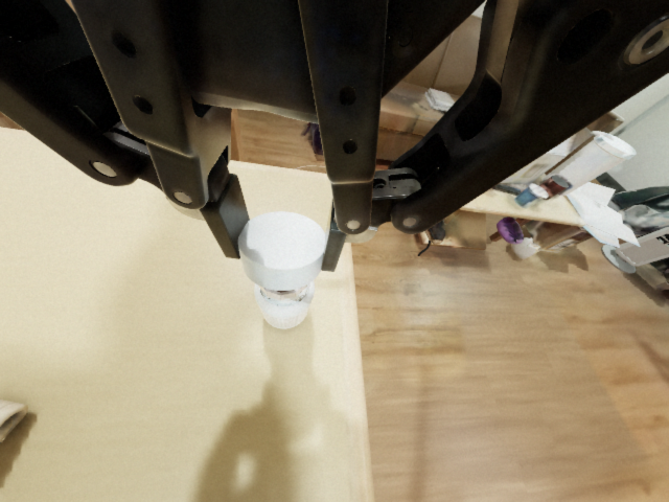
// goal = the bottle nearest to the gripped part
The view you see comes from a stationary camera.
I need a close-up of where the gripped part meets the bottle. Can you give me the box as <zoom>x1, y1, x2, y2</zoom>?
<zoom>210, 170, 370, 330</zoom>
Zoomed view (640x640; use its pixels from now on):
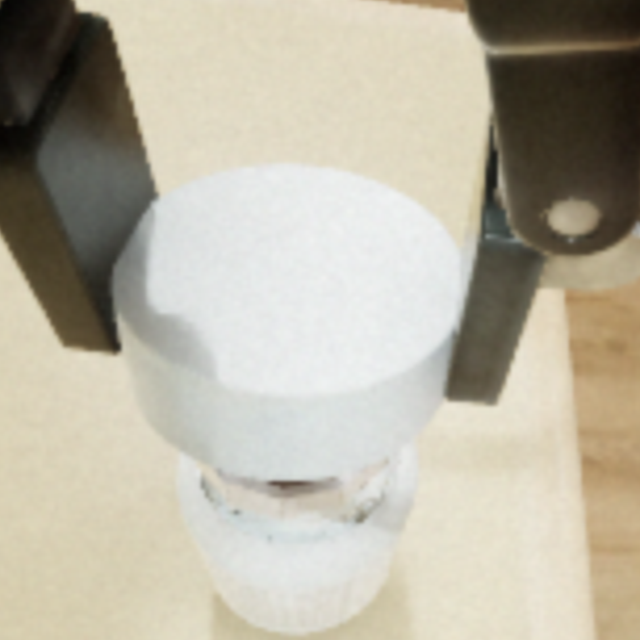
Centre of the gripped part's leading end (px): [296, 350]
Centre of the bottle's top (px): [294, 394]
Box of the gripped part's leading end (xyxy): [126, 249, 451, 481]
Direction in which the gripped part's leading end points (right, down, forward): [-0.19, 0.70, 0.69]
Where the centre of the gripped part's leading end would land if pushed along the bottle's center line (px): [299, 430]
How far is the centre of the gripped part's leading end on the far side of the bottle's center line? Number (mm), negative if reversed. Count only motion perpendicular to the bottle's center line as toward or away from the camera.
-6.9
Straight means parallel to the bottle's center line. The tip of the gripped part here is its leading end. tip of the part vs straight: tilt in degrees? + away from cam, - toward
-15°
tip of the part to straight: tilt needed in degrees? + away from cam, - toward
+15°
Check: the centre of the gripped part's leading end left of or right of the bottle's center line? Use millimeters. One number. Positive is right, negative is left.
0.6
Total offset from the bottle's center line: 6.9 mm
